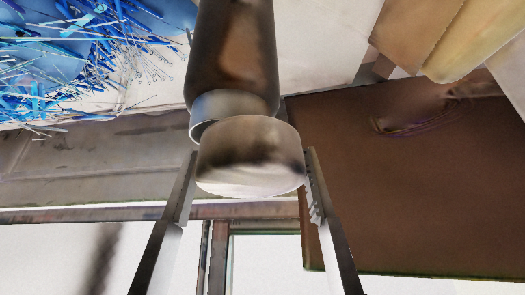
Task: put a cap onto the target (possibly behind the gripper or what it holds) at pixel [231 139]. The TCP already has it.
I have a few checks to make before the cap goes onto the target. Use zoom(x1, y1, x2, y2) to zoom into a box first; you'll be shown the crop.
zoom(110, 0, 370, 260)
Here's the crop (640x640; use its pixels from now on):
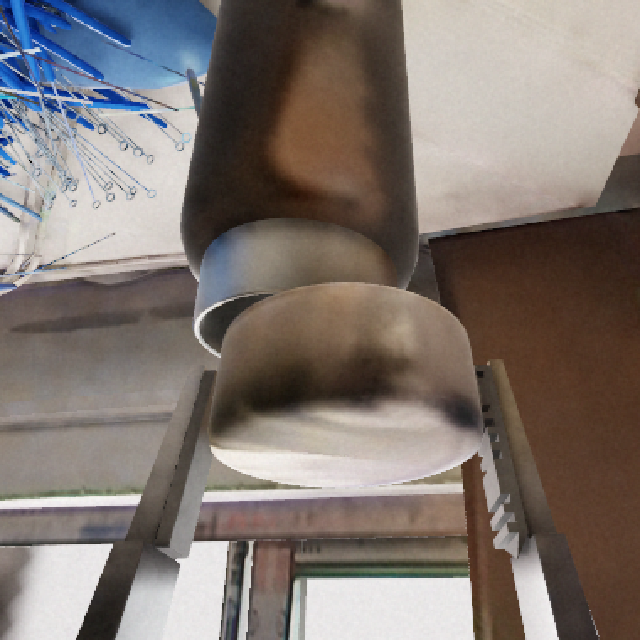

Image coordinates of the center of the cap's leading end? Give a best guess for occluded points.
[348, 362]

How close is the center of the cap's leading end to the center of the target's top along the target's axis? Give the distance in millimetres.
7 mm

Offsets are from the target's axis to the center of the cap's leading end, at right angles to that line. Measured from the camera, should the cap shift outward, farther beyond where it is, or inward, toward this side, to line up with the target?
Outward

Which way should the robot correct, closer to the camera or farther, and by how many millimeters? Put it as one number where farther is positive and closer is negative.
+4 mm

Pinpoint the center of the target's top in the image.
[300, 343]

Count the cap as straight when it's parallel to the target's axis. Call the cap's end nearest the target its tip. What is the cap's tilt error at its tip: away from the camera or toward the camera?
The tip is off by 8° away from the camera.

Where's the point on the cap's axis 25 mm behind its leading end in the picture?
[348, 446]

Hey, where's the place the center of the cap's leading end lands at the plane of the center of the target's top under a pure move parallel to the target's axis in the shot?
[348, 339]

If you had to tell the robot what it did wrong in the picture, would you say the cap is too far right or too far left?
I'd say it's too far right.

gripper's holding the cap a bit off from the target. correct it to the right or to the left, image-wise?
to the left

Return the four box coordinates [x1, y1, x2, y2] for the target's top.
[191, 290, 398, 377]
